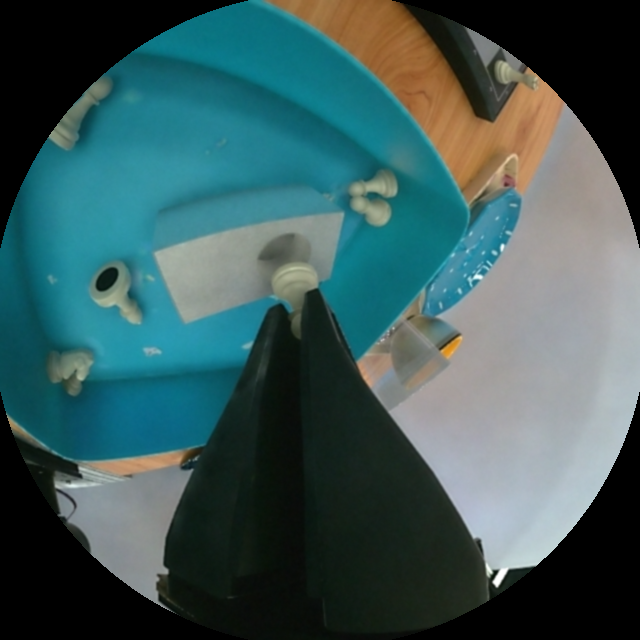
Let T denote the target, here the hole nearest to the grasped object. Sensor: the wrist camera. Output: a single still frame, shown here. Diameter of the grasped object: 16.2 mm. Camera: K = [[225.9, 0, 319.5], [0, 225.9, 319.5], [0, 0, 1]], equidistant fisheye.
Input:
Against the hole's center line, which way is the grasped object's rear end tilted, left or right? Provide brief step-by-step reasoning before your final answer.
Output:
Leading end at [294, 278]
10 mm back along its center line: [298, 300]
If it were straight, that would be at [306, 296]
The difference has a component of 8.6 px left
At about 3.01 px/mm, that's 8.6 / 3.01 = 2.9 mm
Its rear end leans asin(2.9 / 10) = 17° that way, so its leading end points right
Answer: left
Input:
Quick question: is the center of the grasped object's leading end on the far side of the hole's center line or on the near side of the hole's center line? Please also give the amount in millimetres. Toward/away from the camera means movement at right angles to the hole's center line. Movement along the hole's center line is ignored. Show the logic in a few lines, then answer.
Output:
Leading end at [294, 278], hole at [285, 258]
Gap along the axis ≈ 5.6 mm
Pushed straight in, it lands at [287, 268]
Its miss has a component of 10.0 px to the far side
Scale that way ≈ 1.95 px/mm
Offset = 10.0 / 1.95 = 5.1 mm
Answer: 5.1 mm to the far side
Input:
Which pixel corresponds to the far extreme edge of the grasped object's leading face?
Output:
[302, 290]
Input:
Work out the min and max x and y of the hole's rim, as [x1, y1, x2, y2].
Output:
[256, 232, 311, 281]
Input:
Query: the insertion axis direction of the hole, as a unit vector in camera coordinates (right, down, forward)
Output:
[-0.49, -0.72, 0.49]
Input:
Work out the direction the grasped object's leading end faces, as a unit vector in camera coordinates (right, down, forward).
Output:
[-0.22, -0.84, 0.50]
